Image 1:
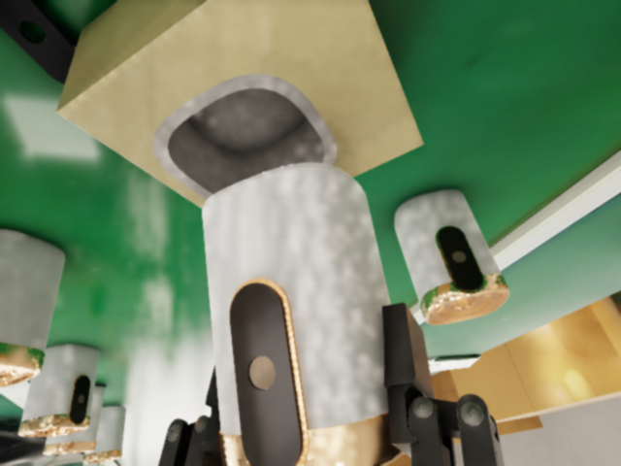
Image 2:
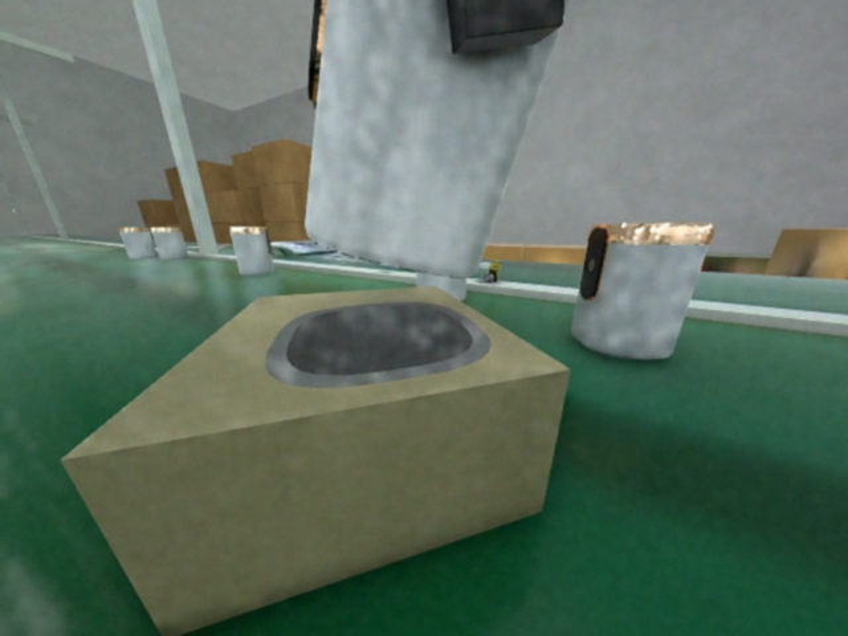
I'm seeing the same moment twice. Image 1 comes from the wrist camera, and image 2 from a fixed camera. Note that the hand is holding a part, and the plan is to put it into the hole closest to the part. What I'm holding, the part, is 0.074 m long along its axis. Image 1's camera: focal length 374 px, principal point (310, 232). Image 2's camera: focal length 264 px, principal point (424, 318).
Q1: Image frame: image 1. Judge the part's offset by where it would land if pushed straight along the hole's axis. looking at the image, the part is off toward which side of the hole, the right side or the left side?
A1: the right side

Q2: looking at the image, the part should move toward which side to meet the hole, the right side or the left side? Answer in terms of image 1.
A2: the left side

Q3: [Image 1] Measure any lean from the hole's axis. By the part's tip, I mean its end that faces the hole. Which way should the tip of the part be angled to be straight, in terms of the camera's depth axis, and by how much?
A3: Away from the camera, 15°
